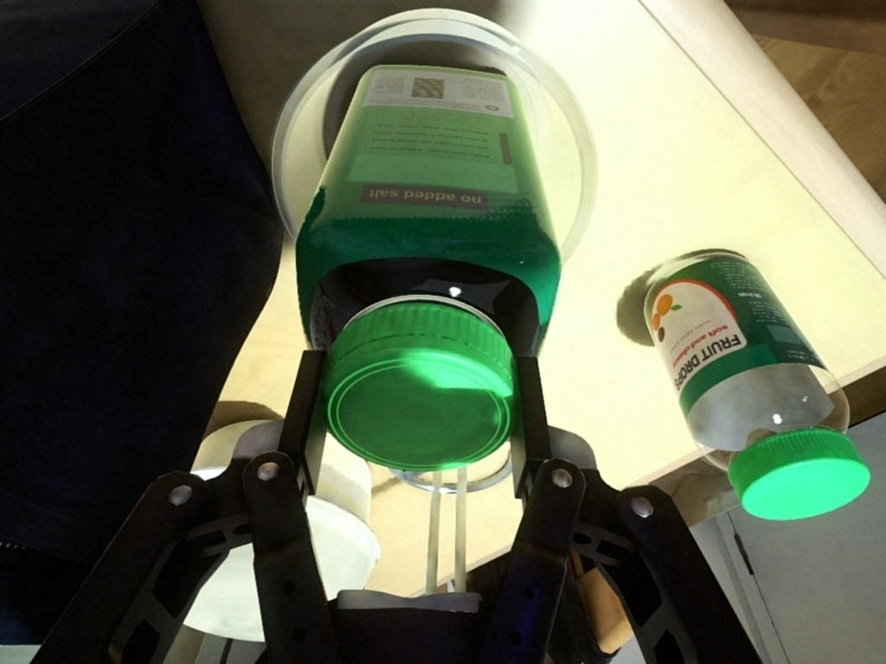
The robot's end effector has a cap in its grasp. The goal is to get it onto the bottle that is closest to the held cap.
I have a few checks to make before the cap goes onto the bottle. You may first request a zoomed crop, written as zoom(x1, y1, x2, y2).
zoom(290, 170, 620, 500)
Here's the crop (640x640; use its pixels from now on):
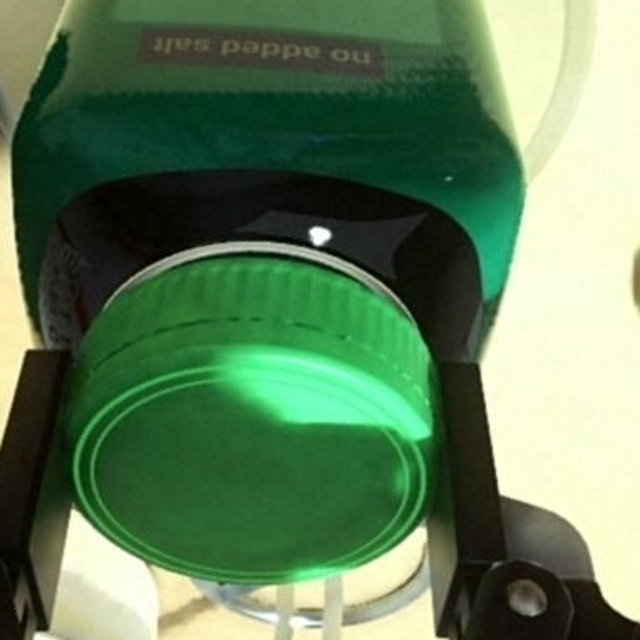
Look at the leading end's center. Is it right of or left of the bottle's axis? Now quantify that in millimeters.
left, 0.1 mm
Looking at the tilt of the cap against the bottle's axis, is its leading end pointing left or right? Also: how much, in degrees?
0°
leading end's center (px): (255, 394)
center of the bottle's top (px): (257, 382)
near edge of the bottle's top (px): (265, 251)
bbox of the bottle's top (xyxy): [87, 251, 427, 487]
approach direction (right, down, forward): [0.02, -0.69, 0.73]
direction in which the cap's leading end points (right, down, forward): [0.02, -0.69, 0.73]
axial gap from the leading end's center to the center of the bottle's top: 1.6 mm
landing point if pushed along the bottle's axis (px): (256, 386)
